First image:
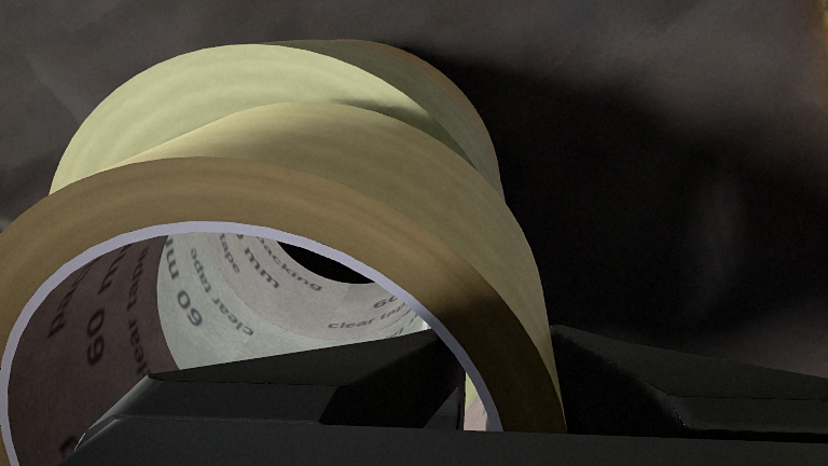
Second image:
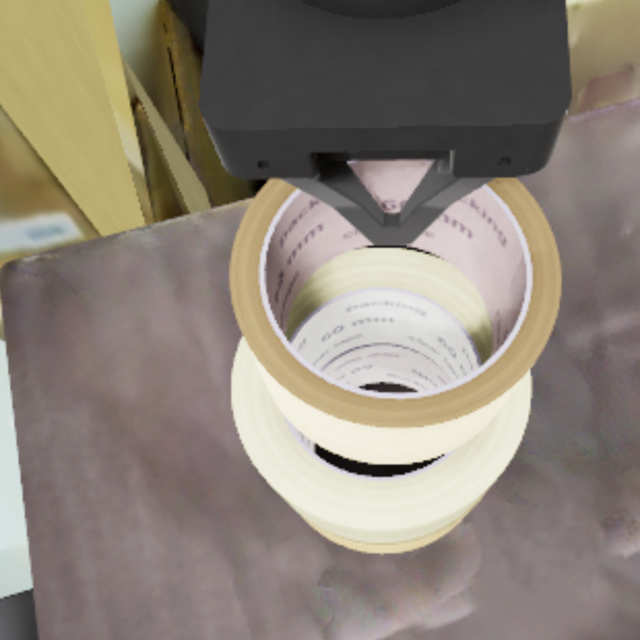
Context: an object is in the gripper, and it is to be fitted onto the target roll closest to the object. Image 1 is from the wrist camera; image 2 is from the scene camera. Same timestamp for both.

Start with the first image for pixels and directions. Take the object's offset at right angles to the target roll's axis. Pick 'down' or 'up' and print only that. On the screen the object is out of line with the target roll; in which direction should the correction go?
up
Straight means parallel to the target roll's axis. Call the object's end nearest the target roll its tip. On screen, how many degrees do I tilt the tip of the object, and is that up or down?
2°, down
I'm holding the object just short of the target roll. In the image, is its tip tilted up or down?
Up
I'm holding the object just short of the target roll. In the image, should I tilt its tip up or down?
Down
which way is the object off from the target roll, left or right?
right
